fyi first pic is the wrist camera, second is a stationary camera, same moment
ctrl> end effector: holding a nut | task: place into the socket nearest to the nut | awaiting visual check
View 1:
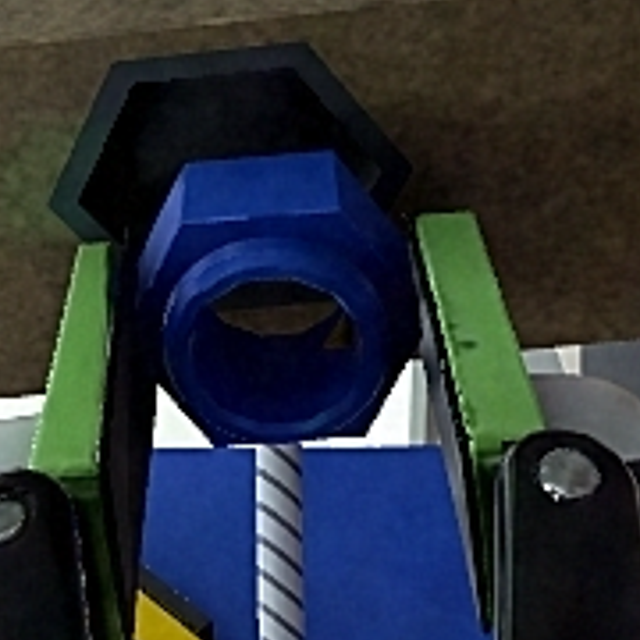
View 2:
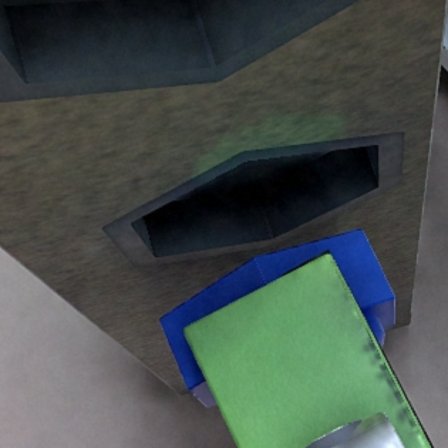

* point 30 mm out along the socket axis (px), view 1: (235,369)
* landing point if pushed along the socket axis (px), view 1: (267,200)
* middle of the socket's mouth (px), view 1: (228,186)
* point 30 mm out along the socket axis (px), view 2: (317,385)
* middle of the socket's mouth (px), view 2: (260,204)
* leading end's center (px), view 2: (266,287)
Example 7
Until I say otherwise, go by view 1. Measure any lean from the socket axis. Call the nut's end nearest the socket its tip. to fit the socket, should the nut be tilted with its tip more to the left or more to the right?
left
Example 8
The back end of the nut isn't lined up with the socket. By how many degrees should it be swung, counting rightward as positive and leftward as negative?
+2°
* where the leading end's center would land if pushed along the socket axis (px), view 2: (245,219)
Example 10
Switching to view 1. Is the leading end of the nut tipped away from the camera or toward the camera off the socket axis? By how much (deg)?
away, 7°
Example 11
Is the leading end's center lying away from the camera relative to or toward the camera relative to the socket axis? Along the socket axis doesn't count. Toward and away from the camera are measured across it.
away
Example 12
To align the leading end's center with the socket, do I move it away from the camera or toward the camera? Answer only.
toward
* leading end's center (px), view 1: (272,265)
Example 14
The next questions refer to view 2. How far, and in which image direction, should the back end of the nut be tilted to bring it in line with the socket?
7° to the left
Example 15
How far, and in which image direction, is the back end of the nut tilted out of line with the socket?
7° to the right
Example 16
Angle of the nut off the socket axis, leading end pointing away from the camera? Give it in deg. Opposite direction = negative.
1
